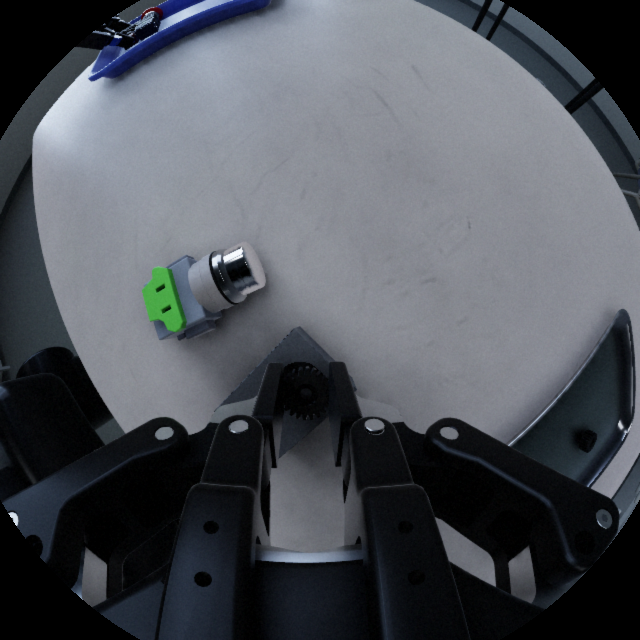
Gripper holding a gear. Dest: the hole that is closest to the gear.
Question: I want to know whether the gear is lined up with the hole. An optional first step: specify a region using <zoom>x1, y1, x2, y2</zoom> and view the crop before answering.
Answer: <zoom>270, 350, 380, 460</zoom>
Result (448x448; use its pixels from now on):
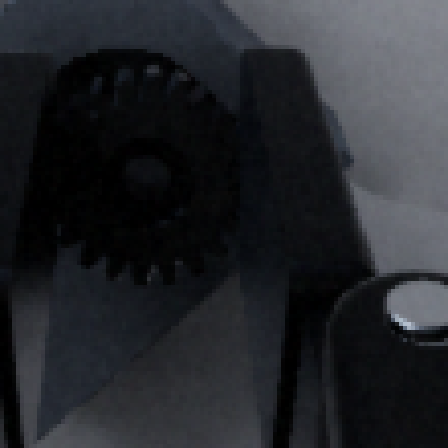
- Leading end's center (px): (146, 163)
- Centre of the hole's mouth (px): (124, 146)
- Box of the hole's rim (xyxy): [25, 48, 226, 240]
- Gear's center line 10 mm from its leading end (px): (147, 179)
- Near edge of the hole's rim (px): (156, 53)
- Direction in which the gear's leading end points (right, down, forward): [-0.05, 0.11, 0.99]
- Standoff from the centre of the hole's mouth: 5.3 mm
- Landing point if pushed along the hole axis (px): (150, 150)
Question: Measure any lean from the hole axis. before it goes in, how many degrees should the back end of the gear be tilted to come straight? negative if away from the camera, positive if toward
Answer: -8.2°
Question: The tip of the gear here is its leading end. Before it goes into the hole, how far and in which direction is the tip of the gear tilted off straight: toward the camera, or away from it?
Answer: 8.2° away from the camera
